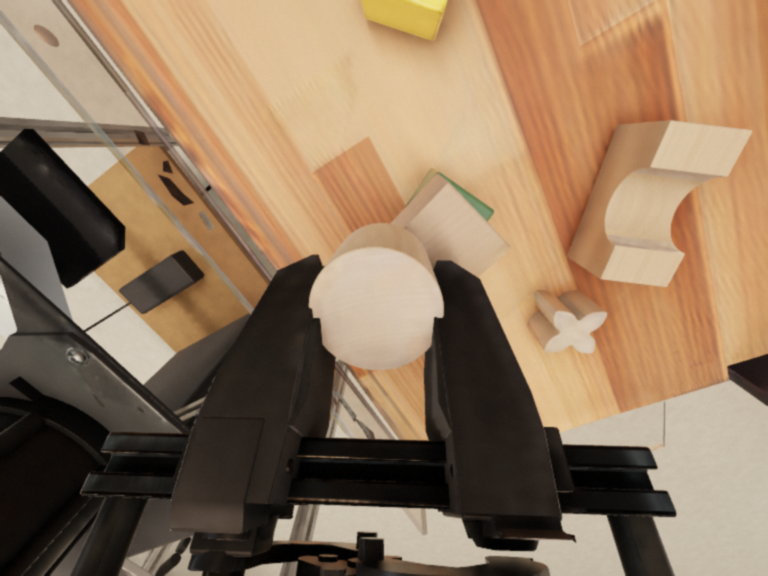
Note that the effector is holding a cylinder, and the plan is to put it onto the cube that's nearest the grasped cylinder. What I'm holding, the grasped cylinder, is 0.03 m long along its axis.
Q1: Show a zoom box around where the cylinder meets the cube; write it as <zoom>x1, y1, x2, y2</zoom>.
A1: <zoom>180, 80, 560, 460</zoom>
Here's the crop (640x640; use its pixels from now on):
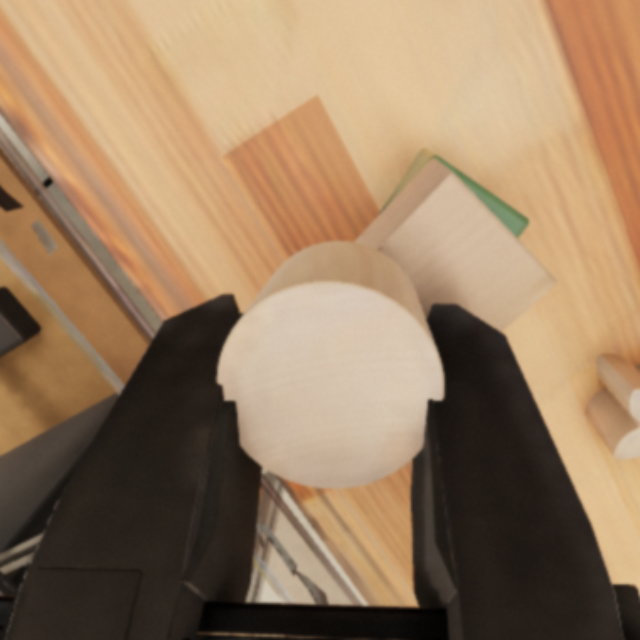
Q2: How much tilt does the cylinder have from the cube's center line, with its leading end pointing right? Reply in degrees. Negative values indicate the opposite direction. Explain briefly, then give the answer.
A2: Leading end at x=340, y=320
20 mm back along its center line: x=334, y=363
If it were straight, that would be at x=333, y=373
The difference has a component of 2.6 px right
At about 7.06 px/mm, that's 2.6 / 7.06 = 0.4 mm
Its rear end leans asin(0.4 / 20) = 1° that way, so its leading end points left
=> -1
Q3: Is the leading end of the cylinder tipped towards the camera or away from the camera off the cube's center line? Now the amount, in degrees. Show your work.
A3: Leading end at x=340, y=320
20 mm back along its center line: x=334, y=363
If it were straight, that would be at x=333, y=373
The difference has a component of 9.8 px towards the camera
At about 6.42 px/mm, that's 9.8 / 6.42 = 1.5 mm
Its rear end leans asin(1.5 / 20) = 4° that way, so its leading end points away from the camera
=> away, 4°
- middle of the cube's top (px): x=450, y=284
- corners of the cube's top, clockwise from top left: x=452, y=170, x=560, y=282, x=447, y=380, x=341, y=286
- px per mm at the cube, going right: 5.3
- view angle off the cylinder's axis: 17°
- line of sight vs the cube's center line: 20°
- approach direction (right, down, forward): [0.04, -0.42, 0.91]
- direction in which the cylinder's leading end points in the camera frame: [0.04, -0.35, 0.94]
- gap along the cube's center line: 11.8 mm
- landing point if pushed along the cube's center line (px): x=343, y=298
